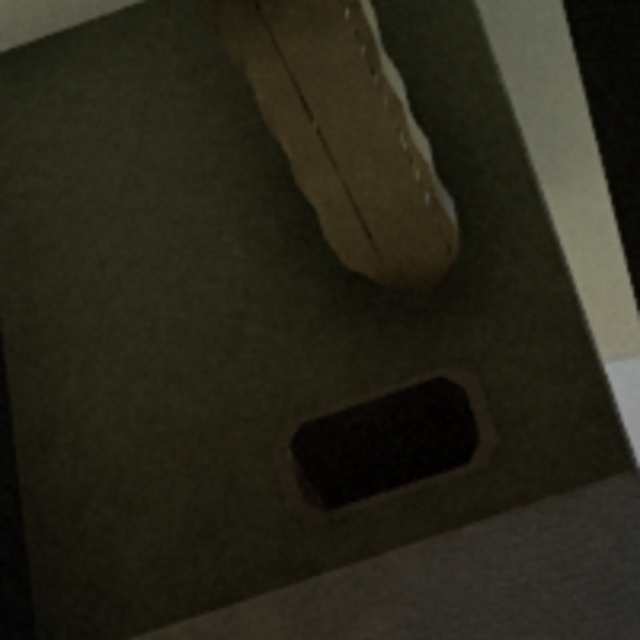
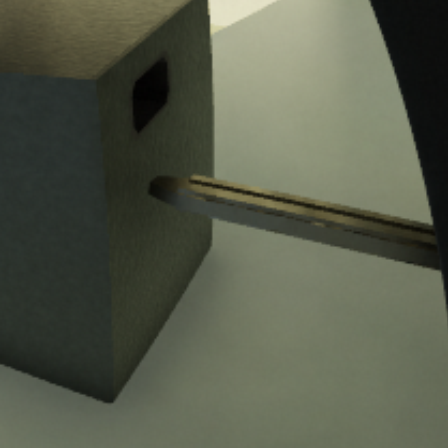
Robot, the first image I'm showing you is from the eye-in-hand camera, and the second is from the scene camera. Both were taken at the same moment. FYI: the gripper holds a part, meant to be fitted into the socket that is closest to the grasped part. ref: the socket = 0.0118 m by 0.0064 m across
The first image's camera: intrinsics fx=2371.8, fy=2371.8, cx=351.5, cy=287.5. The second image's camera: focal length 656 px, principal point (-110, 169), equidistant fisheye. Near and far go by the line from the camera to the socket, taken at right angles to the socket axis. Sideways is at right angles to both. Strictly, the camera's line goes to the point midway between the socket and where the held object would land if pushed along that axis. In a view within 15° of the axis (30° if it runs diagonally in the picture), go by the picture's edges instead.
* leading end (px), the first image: (415, 278)
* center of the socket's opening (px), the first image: (383, 443)
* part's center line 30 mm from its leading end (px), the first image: (291, 9)
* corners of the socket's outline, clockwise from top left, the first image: (283, 430), (459, 369), (486, 457), (306, 518)
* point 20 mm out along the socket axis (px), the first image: (304, 304)
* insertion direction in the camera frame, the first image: [0.23, 0.44, 0.87]
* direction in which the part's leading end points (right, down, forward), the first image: [0.24, 0.47, 0.85]
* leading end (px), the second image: (153, 185)
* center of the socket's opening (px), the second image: (151, 93)
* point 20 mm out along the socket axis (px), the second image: (314, 112)
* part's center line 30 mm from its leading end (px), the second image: (400, 238)
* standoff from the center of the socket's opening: 0.002 m
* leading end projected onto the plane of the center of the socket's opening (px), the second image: (139, 182)
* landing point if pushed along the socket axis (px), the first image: (421, 290)
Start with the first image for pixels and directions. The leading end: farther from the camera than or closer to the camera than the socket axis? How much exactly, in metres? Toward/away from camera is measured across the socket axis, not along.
farther, 0.009 m
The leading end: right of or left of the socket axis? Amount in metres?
right, 0.007 m
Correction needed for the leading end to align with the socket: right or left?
left
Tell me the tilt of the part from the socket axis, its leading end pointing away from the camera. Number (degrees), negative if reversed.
-2
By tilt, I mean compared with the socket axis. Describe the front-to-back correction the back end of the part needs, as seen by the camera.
Leaning toward the camera
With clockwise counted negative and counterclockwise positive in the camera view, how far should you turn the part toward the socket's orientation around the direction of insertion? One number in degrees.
+14°
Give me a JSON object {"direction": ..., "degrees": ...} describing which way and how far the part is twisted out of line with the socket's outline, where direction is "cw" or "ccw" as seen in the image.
{"direction": "cw", "degrees": 14}
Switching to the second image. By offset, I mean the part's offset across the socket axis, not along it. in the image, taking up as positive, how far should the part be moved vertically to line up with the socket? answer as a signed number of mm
+11 mm
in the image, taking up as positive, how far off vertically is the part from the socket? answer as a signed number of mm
-11 mm
